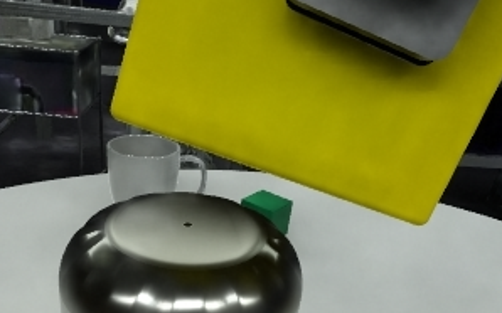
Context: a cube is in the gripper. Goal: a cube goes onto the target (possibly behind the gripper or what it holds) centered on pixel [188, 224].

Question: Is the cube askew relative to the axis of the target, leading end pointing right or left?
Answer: left
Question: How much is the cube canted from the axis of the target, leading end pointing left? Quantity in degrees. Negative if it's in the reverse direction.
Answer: 13
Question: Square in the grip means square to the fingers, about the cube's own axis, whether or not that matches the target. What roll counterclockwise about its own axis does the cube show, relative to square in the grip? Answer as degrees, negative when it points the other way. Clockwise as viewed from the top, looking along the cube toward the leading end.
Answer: 2
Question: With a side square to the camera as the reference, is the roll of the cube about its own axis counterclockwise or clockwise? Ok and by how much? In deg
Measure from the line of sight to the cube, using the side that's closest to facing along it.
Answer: counterclockwise, 5°
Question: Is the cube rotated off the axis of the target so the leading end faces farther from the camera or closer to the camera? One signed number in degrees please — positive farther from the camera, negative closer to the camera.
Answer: -8
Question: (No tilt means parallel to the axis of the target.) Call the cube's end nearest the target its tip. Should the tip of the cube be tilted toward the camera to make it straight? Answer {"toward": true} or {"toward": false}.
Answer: {"toward": false}
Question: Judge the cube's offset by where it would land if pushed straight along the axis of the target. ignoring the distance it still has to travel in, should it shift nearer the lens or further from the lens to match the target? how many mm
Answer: nearer the lens, 16.0 mm
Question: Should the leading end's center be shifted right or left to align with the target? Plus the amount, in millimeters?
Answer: left, 12.4 mm
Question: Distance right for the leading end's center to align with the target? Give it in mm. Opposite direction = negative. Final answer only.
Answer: -12.4
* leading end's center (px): (265, 148)
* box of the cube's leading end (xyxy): [104, 97, 427, 231]
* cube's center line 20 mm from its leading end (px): (304, 43)
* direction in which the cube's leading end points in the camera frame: [-0.33, 0.89, 0.31]
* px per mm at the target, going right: 5.8
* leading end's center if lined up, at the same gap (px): (192, 170)
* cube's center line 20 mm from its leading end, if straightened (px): (281, 38)
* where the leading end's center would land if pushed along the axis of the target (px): (258, 195)
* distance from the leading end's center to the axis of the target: 20.2 mm
